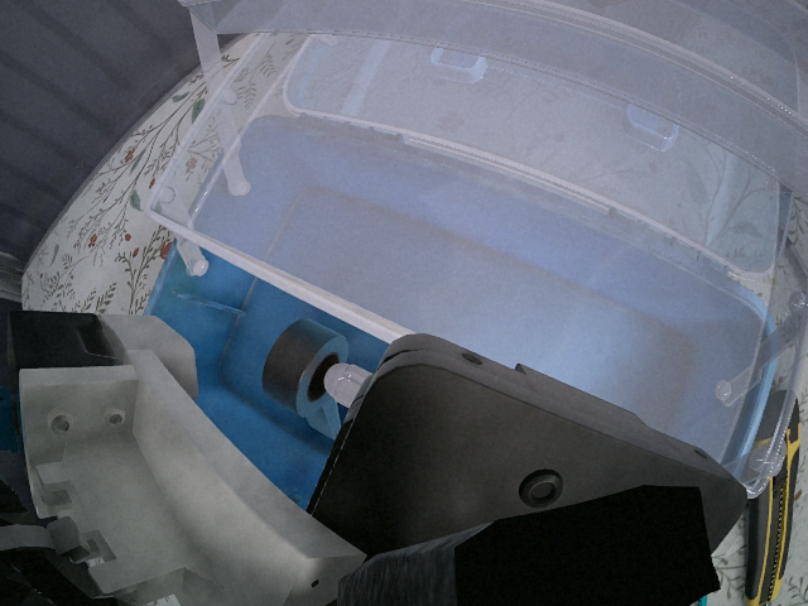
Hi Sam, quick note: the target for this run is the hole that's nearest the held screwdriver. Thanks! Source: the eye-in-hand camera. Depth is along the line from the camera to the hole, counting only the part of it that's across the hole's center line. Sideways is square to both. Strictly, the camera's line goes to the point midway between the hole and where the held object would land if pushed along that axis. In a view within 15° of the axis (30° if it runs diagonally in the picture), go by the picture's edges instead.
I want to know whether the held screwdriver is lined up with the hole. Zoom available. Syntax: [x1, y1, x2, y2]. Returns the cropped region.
[250, 310, 380, 440]
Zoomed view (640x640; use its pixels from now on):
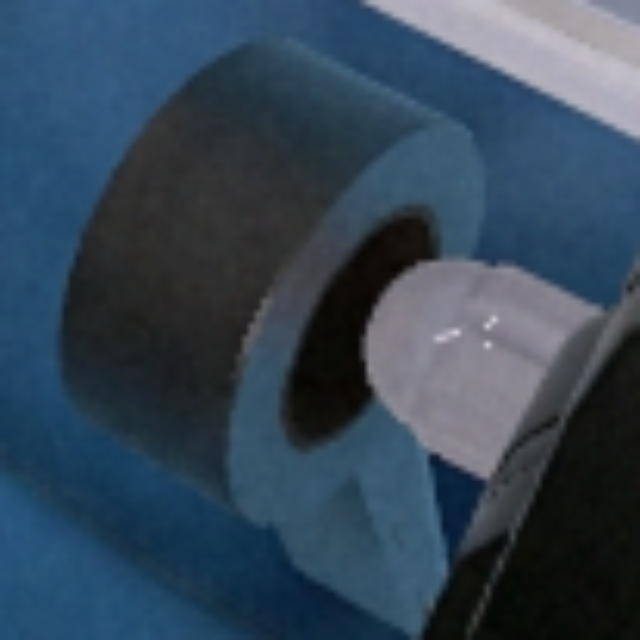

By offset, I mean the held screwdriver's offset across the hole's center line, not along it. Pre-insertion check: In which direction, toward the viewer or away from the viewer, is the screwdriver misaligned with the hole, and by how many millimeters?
Toward the viewer, 4 mm

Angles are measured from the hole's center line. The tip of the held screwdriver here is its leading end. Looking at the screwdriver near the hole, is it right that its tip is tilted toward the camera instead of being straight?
Yes

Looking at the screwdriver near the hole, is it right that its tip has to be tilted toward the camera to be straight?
No
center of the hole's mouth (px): (363, 328)
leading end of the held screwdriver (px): (377, 309)
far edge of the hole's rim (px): (403, 349)
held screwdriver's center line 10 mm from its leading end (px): (487, 365)
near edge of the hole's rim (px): (319, 305)
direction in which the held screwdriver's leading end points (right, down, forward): [-0.90, -0.42, 0.11]
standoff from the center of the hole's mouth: 2 mm
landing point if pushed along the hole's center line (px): (360, 299)
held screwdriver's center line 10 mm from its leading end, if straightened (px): (481, 365)
